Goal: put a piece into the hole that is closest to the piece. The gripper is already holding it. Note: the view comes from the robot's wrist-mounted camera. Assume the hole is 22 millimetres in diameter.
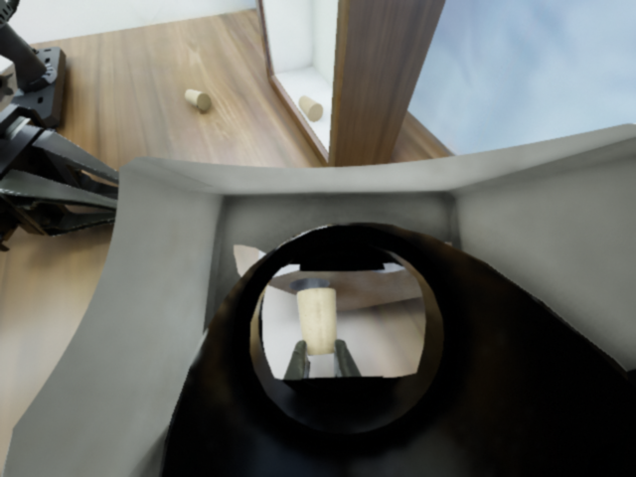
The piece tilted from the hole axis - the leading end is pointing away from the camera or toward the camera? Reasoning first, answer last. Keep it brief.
If it were straight, the piece would be seen about 73° from end-on
It's seen about 79° from end-on
Its rear end leans 79 - 73 = 6° away from the camera, so its leading end points toward the camera
=> toward

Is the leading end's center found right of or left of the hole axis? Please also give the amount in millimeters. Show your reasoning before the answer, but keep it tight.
Leading end at (316, 292), hole at (309, 285)
Gap along the axis ≈ 3.5 mm
Pushed straight in, it lands at (315, 285)
Its miss has a component of 6.2 px right
Scale that way ≈ 1.83 px/mm
Offset = 6.2 / 1.83 = 3.4 mm
=> right, 3.4 mm

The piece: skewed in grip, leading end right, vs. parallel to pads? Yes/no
no
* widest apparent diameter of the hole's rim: 40 px
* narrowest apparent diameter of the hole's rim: 13 px
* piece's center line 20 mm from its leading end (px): (319, 331)
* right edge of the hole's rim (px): (329, 283)
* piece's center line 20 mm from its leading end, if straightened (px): (318, 331)
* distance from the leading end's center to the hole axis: 3.8 mm
